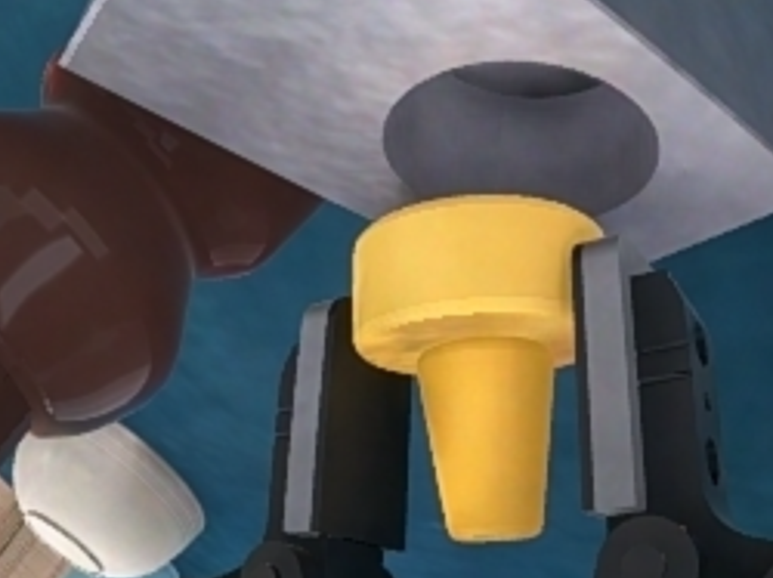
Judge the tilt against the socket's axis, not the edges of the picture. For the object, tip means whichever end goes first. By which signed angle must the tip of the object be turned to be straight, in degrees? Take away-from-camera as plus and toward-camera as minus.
+8°
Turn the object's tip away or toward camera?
away
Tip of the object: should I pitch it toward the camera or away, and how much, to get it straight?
Away, 8°
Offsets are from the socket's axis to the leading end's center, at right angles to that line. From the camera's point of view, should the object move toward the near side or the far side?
Toward the near side.
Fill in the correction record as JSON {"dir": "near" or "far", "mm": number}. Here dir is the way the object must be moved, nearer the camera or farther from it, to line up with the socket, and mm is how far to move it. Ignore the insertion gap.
{"dir": "near", "mm": 16}
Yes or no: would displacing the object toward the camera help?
Yes
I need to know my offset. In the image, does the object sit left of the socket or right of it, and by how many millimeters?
Left of it, 5 mm
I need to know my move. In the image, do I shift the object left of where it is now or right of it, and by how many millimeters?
Right of it, 5 mm
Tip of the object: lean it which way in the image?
Right
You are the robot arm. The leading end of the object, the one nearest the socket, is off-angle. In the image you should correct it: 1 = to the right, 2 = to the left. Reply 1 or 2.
1
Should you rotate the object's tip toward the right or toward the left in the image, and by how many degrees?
Toward the right, 7°
